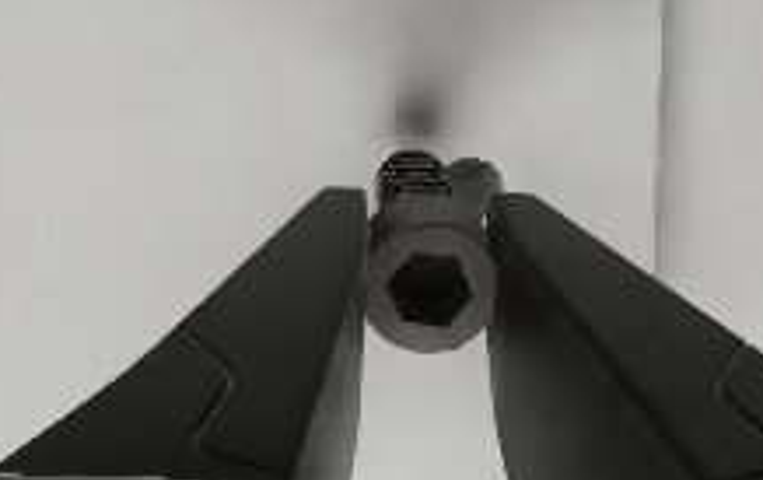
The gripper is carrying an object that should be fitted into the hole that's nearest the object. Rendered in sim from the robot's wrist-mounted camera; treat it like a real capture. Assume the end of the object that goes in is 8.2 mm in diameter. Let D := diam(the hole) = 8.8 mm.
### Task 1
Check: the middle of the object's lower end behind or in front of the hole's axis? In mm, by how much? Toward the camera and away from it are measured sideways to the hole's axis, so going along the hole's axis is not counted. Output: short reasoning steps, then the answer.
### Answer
Leading end at [411, 182], hole at [467, 191]
Gap along the axis ≈ 5.5 mm
Pushed straight in, it lands at [407, 157]
Its miss has a component of 45.9 px toward the viewer
Scale that way ≈ 7.24 px/mm
Offset = 45.9 / 7.24 = 6.3 mm
=> In front, 6.3 mm

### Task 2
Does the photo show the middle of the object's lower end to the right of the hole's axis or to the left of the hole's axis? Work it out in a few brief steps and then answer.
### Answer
Leading end at [411, 182], hole at [467, 191]
Gap along the axis ≈ 5.5 mm
Pushed straight in, it lands at [407, 157]
Its miss has a component of 52.0 px to the left
Scale that way ≈ 8.49 px/mm
Offset = 52.0 / 8.49 = 6.1 mm
=> Left

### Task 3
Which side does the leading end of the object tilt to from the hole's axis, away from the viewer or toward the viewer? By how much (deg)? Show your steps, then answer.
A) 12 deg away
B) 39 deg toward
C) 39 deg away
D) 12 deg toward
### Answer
If it were straight, the object would be seen about 32° from end-on
It's seen about 20° from end-on
Its rear end leans 32 - 20 = 12° toward the viewer, so its leading end points away from the viewer
=> A
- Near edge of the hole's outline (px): [461, 160]
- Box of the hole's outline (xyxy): [430, 159, 504, 223]
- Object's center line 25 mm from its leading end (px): [427, 273]
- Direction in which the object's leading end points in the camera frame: [-0.02, -0.22, 0.98]
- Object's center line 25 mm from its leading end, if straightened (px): [435, 325]
